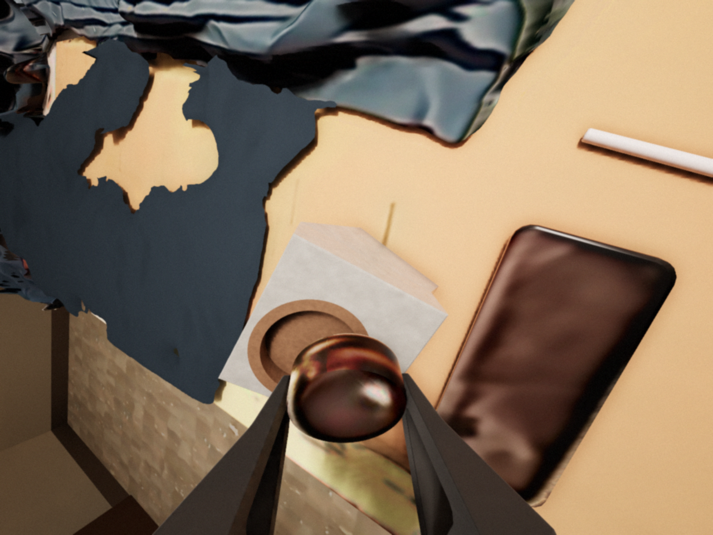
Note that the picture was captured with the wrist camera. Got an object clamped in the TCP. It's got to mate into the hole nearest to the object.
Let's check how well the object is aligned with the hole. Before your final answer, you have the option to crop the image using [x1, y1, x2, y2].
[210, 180, 530, 500]
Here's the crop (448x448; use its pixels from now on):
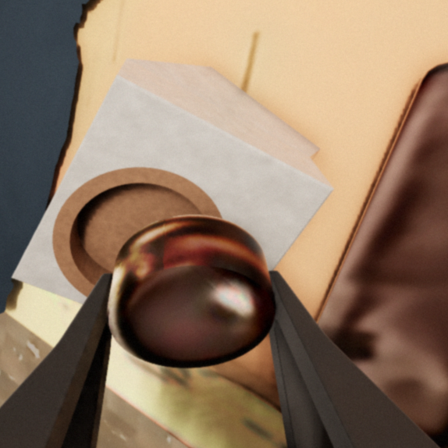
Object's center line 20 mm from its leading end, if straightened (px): (193,314)
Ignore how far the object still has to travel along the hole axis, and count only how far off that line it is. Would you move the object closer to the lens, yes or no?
No
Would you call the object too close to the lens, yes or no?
Yes
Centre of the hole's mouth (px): (140,244)
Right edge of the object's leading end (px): (264,270)
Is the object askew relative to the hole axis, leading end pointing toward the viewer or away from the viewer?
Toward
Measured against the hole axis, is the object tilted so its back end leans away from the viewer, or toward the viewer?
Away
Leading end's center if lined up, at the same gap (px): (137,273)
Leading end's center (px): (191,269)
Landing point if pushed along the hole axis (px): (189,241)
